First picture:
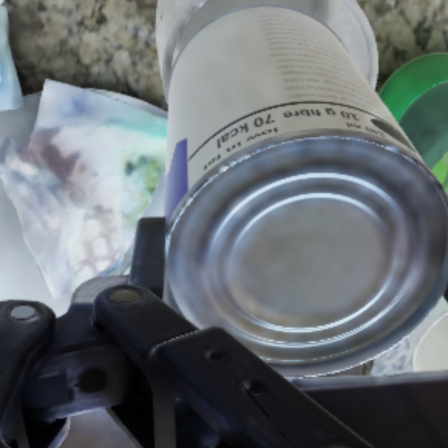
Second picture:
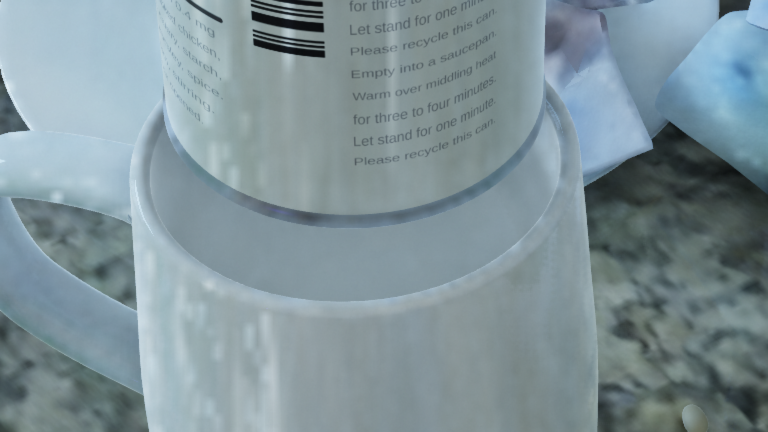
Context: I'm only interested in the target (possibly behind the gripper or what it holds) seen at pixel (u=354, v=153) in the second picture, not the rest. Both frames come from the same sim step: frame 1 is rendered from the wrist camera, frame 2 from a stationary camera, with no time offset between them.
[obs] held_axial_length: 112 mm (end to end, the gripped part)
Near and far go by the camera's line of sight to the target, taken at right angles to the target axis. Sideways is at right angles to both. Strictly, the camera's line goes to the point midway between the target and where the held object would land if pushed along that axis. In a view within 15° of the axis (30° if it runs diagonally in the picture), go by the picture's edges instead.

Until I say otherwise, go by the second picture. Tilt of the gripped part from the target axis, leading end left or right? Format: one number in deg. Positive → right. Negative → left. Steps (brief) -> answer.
Leading end at [354, 97]
20 mm back along its center line: [351, 18]
If it were straight, that would be at [348, 17]
The difference has a component of 3.1 px right
At about 5.23 px/mm, that's 3.1 / 5.23 = 0.6 mm
Its tail end leans asin(0.6 / 20) = 2° that way, so its leading end points left
Answer: -2
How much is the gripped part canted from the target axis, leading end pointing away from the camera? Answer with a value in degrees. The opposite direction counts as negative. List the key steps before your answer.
If it were straight, the gripped part would be seen about 50° from end-on
It's seen about 49° from end-on
Its tail end leans 50 - 49 = 1° closer to the camera, so its leading end points farther from the camera
Answer: 1
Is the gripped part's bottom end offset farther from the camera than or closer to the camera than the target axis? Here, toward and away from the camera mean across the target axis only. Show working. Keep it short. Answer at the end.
The second picture: leading end at [354, 97], target at [354, 153]
The first picture: leading end at [263, 95], target at [272, 74]
Let g be the gap along the axis, d the offset away from the second picture's camera, and s the offset to the right in the second picture
s ≈ 0.9 mm
In the second picture it looks 11.0 mm out along the axis: 0.75 g + 0.66 d = 11.0
In the first picture it looks -6.5 mm across the axis (right is positive): -0.83 d - 0.56 s = -6.5
Solving: g = 8.3 mm, d = 7.2 mm
Answer: Farther
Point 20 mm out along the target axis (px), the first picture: [280, 95]
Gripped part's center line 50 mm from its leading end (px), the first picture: [280, 154]
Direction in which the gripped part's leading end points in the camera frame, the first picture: [-0.01, -0.53, 0.85]
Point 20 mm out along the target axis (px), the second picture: [348, 75]
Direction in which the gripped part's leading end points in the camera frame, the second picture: [0.02, 0.72, 0.69]
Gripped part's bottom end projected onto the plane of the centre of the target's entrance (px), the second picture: [357, 129]
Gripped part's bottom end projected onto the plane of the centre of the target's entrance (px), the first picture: [260, 87]
